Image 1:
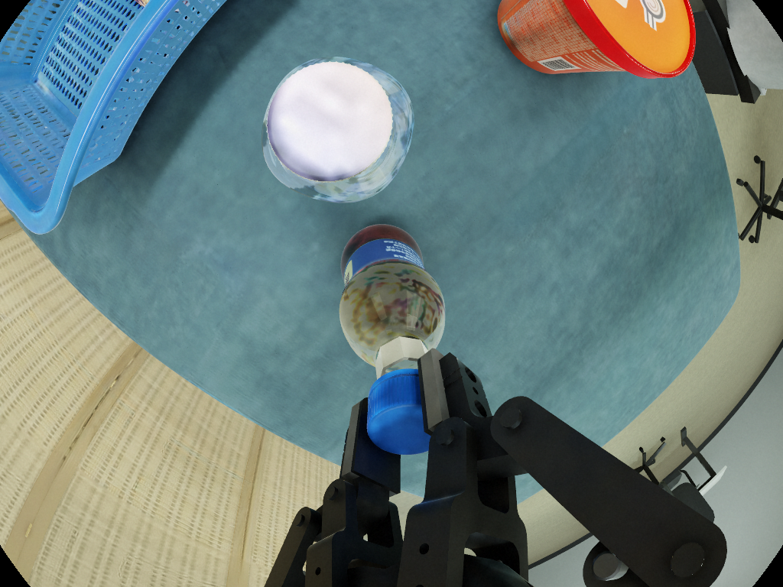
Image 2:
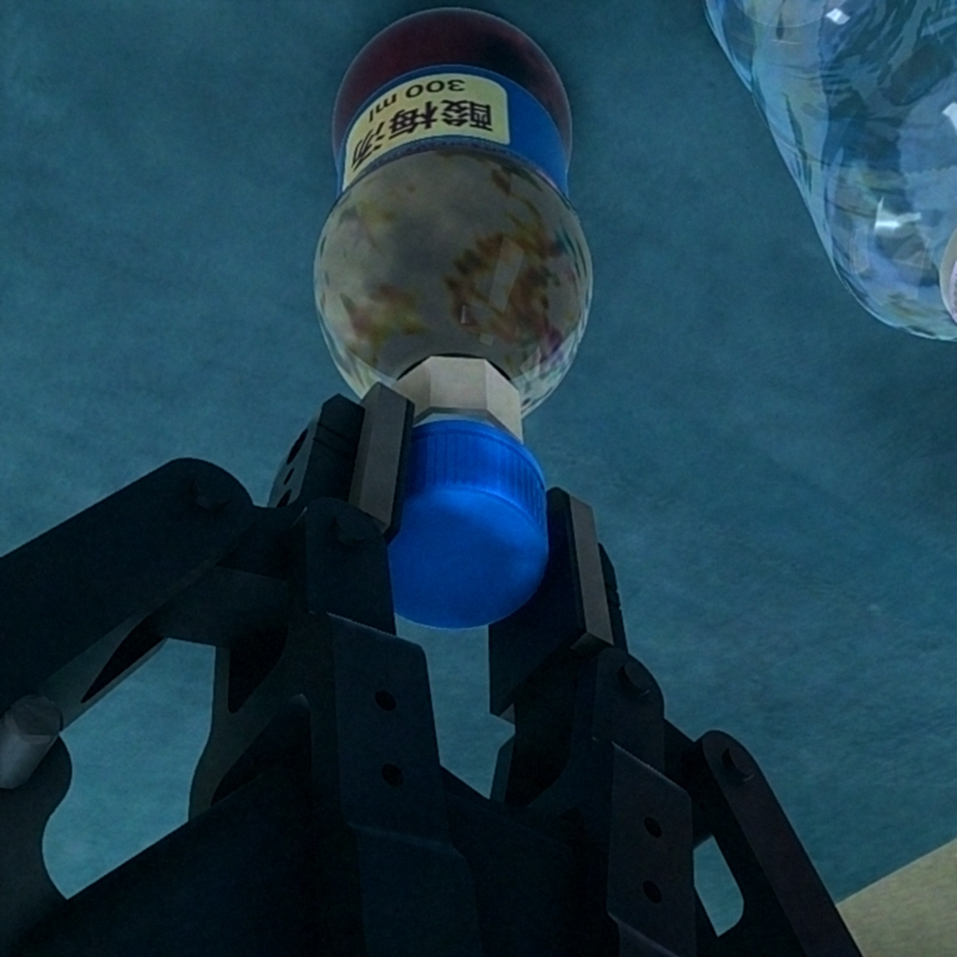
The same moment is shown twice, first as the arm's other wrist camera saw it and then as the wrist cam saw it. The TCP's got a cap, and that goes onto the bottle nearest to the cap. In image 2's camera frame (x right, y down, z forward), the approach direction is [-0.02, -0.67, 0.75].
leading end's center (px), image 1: [407, 398]
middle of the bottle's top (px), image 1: [407, 380]
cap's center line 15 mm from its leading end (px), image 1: [408, 426]
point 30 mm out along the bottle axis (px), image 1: [419, 435]
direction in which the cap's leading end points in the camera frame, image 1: [0.01, -0.43, 0.90]
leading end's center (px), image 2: [454, 495]
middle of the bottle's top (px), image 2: [453, 459]
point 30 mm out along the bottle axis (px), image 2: [454, 585]
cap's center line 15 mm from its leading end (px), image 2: [453, 551]
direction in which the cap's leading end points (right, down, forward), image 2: [-0.01, -0.58, 0.82]
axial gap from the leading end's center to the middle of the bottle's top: 11.0 mm
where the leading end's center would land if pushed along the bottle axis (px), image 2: [454, 453]
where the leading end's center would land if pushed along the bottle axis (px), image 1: [403, 379]
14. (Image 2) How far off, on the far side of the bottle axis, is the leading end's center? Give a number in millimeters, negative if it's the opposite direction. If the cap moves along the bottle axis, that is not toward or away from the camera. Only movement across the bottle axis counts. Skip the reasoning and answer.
-1.6
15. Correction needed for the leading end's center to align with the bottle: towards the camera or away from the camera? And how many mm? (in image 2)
away, 1.6 mm
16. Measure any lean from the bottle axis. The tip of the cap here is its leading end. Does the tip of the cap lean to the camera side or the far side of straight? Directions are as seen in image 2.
It leans to the far side, by 6°.
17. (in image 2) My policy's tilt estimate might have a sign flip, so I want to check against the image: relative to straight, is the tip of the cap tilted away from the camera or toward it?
The tip is tilted away from the camera.
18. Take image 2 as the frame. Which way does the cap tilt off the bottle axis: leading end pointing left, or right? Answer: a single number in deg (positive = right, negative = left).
1
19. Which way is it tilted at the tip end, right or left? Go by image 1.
right
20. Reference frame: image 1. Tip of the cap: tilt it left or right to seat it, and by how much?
Left by 6°
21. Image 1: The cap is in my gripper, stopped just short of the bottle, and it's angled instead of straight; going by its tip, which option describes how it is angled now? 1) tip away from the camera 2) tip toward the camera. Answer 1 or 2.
1
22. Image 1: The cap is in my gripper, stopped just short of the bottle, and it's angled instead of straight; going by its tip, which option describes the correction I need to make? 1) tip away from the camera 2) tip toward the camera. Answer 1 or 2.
2
